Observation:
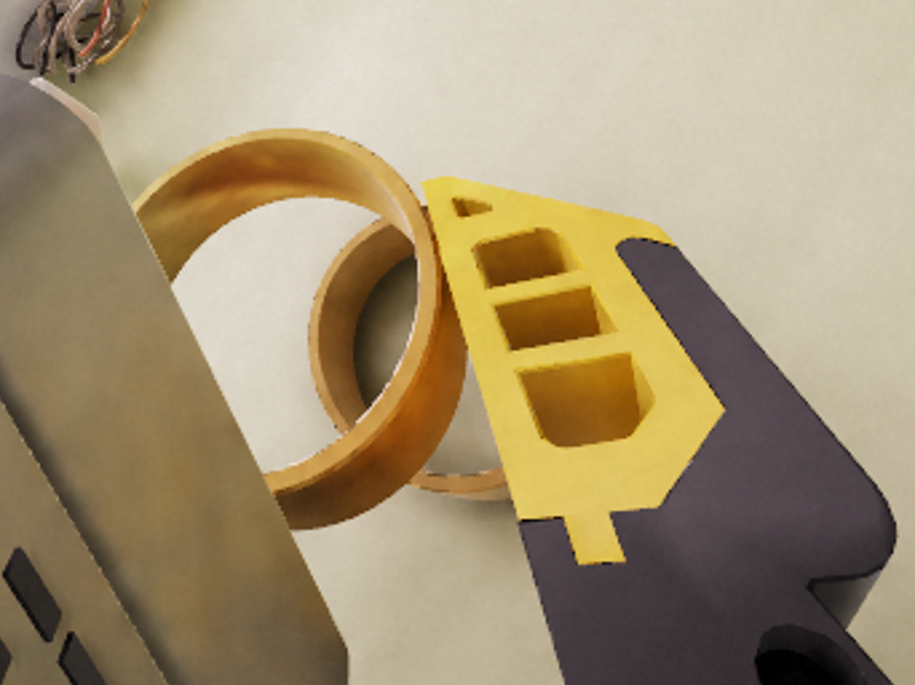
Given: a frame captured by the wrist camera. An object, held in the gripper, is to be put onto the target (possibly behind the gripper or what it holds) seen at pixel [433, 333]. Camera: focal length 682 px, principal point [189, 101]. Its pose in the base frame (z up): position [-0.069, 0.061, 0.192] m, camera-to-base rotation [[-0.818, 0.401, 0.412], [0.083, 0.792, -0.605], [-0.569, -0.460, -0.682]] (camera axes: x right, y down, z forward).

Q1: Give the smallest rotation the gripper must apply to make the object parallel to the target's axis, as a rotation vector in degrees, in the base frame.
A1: [-7, 8, 0]

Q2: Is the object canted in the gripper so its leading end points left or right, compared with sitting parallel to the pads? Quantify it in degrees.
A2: 0°

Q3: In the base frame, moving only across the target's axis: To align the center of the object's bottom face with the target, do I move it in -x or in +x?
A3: -x

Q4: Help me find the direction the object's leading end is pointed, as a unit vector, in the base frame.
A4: [0.14, 0.12, -0.98]

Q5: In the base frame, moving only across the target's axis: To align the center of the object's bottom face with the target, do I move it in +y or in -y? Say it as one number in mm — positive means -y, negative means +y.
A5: +5

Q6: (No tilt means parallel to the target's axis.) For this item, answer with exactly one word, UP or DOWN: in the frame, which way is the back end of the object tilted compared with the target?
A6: UP

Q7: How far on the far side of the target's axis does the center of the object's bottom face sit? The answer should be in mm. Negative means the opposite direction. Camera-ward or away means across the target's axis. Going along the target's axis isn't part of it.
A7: +9

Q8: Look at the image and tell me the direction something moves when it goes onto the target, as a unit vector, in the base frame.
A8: [0.00, 0.00, -1.00]
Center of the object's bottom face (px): [287, 332]
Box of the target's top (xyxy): [308, 201, 591, 493]
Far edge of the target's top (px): [322, 274]
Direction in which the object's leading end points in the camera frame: [0.45, 0.60, 0.66]
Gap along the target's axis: 43 mm
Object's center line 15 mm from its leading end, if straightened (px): [248, 314]
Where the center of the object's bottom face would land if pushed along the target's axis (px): [370, 373]
